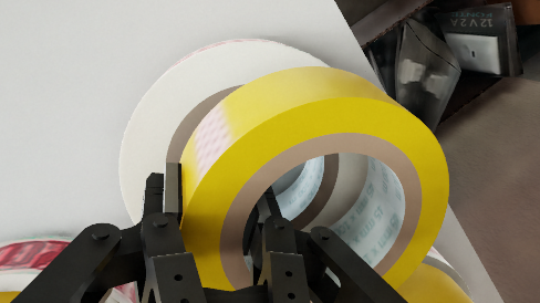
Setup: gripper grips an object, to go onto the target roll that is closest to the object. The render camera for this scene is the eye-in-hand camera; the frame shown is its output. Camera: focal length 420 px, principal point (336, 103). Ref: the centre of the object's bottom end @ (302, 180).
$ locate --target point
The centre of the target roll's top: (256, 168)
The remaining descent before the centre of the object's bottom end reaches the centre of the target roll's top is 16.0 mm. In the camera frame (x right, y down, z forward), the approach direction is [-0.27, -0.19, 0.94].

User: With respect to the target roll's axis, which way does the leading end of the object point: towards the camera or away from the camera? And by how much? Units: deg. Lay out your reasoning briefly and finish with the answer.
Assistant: If it were straight, the object would be seen about 24° from end-on
It's seen about 37° from end-on
Its tail end leans 37 - 24 = 13° away from the camera, so its leading end points towards the camera
Answer: towards, 13°
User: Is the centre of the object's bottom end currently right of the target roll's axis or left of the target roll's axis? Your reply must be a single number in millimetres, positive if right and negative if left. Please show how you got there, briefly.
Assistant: Leading end at (302, 180), target roll at (256, 168)
Gap along the axis ≈ 16.0 mm
Pushed straight on, it lands at (297, 170)
Its miss has a component of 36.3 px right
Scale that way ≈ 1.8 px/mm
Offset = 36.3 / 1.8 = 20.2 mm
Answer: 20.2
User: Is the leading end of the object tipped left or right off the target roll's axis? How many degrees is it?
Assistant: left, 2°
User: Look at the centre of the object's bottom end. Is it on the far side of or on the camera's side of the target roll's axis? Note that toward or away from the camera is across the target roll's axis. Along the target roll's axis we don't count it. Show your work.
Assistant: Leading end at (302, 180), target roll at (256, 168)
Gap along the axis ≈ 16.0 mm
Pushed straight on, it lands at (297, 170)
Its miss has a component of 17.8 px away from the camera
Scale that way ≈ 1.65 px/mm
Offset = 17.8 / 1.65 = 10.8 mm
Answer: far side
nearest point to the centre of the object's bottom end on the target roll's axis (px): (259, 178)
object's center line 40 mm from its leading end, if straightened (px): (319, 212)
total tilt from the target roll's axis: 13°
